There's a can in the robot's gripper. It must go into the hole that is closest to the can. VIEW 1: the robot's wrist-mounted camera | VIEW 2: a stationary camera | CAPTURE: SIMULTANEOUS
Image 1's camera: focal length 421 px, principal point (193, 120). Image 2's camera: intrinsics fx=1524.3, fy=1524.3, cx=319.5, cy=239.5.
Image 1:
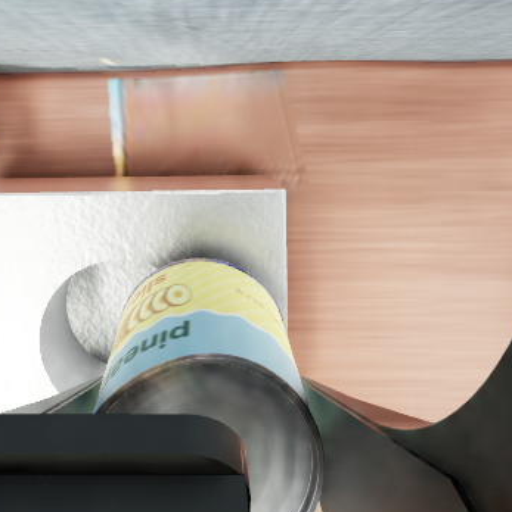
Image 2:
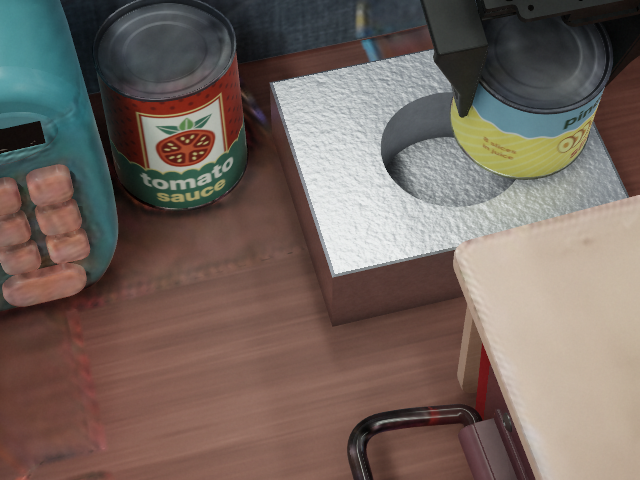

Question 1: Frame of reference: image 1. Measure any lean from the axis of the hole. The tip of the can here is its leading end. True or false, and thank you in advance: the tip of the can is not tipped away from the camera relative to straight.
True
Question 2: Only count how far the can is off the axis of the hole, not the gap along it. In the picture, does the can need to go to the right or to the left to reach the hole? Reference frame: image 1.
It needs to go to the left.
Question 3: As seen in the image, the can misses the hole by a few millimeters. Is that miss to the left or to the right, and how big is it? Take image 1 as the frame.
To the right, 31.4 mm
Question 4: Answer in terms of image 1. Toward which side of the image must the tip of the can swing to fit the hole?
Right
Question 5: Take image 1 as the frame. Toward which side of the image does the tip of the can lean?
Left
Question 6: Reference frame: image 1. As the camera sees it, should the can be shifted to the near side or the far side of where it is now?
the far side
